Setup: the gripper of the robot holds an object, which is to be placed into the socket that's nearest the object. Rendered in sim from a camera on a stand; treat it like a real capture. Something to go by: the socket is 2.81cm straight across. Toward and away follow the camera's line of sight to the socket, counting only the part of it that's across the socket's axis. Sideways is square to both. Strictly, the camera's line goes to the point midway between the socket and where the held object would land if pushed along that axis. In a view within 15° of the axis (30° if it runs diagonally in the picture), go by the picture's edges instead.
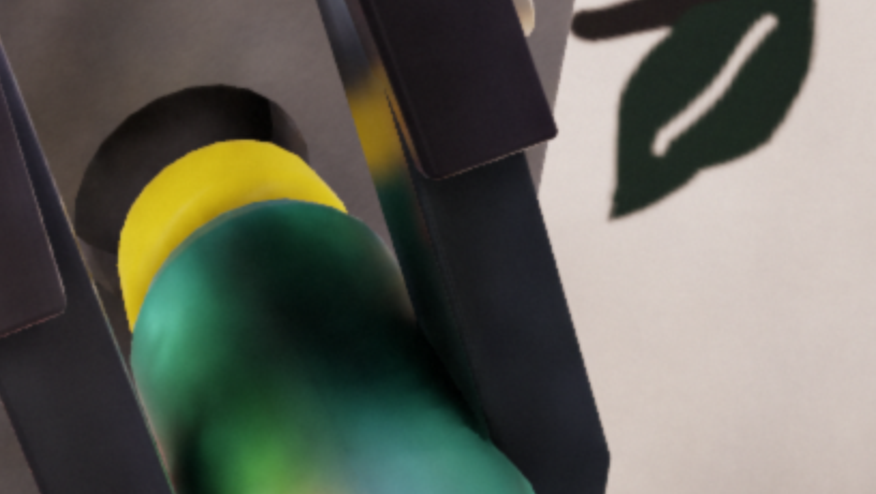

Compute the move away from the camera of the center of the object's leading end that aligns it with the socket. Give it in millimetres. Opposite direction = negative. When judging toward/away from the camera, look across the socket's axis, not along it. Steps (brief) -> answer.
Leading end at (216, 224), socket at (195, 200)
Gap along the axis ≈ 8.3 mm
Pushed straight in, it lands at (190, 186)
Its miss has a component of 14.8 px towards the camera
Scale that way ≈ 7.35 px/mm
Offset = 14.8 / 7.35 = 2.0 mm
Answer: 2.0
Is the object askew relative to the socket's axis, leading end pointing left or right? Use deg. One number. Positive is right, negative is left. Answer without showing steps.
3
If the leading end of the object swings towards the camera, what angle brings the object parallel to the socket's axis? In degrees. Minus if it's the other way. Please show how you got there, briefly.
Leading end at (216, 224)
30 mm back along its center line: (326, 411)
If it were straight, that would be at (331, 390)
The difference has a component of 15.0 px away from the camera
At about 7.86 px/mm, that's 15.0 / 7.86 = 1.9 mm
Its back end leans asin(1.9 / 30) = 4° that way, so its leading end points towards the camera
Answer: -4
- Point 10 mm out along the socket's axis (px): (227, 247)
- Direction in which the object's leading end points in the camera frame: [-0.36, -0.53, 0.77]
